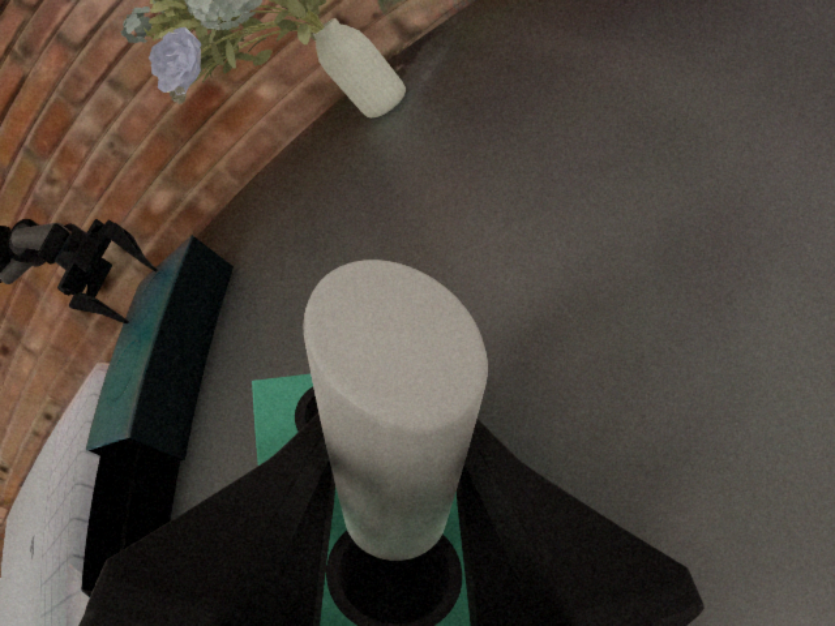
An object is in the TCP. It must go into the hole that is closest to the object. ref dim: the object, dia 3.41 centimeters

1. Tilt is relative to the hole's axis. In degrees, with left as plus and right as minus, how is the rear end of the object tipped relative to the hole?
+3°

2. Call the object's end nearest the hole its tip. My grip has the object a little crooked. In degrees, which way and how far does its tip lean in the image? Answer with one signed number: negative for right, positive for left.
-3°

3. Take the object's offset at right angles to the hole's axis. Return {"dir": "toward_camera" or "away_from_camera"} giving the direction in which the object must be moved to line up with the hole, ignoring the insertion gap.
{"dir": "toward_camera"}

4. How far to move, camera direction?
19.8 mm toward the camera.

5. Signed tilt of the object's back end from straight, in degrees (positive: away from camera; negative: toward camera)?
-5°

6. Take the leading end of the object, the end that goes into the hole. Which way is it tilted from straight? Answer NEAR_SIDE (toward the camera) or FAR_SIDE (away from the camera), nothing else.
FAR_SIDE

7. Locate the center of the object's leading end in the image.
[395, 514]

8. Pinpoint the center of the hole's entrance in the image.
[394, 572]

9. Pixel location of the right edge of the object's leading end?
[446, 521]

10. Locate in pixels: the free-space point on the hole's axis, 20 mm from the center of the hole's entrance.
[399, 551]

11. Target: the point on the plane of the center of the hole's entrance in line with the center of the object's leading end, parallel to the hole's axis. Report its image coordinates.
[394, 518]
